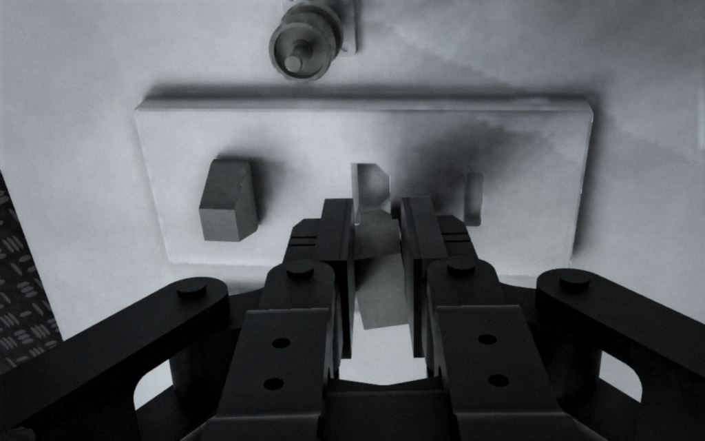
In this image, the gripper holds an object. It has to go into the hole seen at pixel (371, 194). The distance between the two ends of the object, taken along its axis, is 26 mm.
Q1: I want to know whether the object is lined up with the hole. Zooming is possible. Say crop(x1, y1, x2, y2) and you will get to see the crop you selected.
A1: crop(280, 100, 480, 300)
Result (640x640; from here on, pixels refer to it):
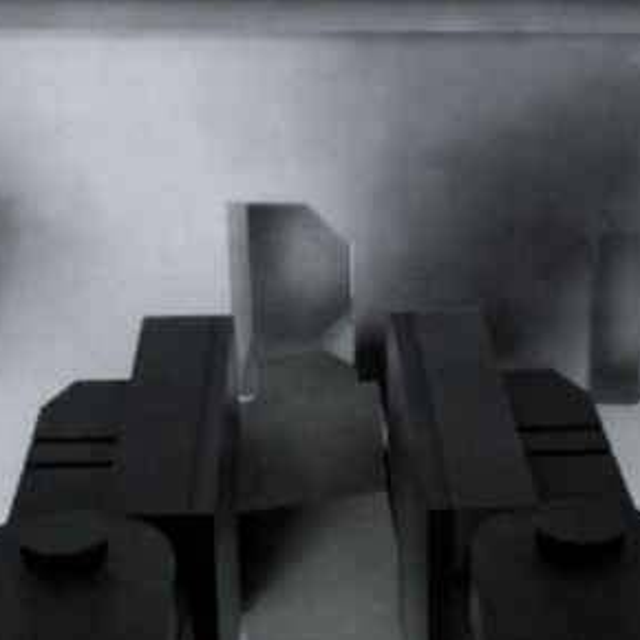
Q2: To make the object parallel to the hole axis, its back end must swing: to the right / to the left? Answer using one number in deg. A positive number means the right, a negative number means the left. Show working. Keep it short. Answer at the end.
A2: Leading end at [318, 436]
20 mm back along its center line: [324, 573]
If it were straight, that would be at [295, 578]
The difference has a component of 27.1 px to the right
At about 12.97 px/mm, that's 27.1 / 12.97 = 2.1 mm
Its back end leans asin(2.1 / 20) = 6° that way, so its leading end points to the left
Final answer: -6
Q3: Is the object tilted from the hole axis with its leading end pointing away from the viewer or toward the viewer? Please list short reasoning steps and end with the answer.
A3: If it were straight, the object would be seen about 34° from end-on
It's seen about 32° from end-on
Its back end leans 34 - 32 = 2° toward the viewer, so its leading end points away from the viewer
Final answer: Away
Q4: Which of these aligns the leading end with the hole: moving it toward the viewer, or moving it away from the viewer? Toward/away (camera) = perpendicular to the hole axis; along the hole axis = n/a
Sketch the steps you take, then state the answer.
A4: Leading end at [318, 436], hole at [292, 303]
Gap along the axis ≈ 3.1 mm
Pushed straight in, it lands at [322, 416]
Its miss has a component of 105.8 px away from the viewer
Scale that way ≈ 9.99 px/mm
Offset = 105.8 / 9.99 = 10.6 mm
Final answer: Toward
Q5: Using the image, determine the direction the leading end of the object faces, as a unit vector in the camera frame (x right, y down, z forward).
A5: [0.02, -0.51, 0.86]
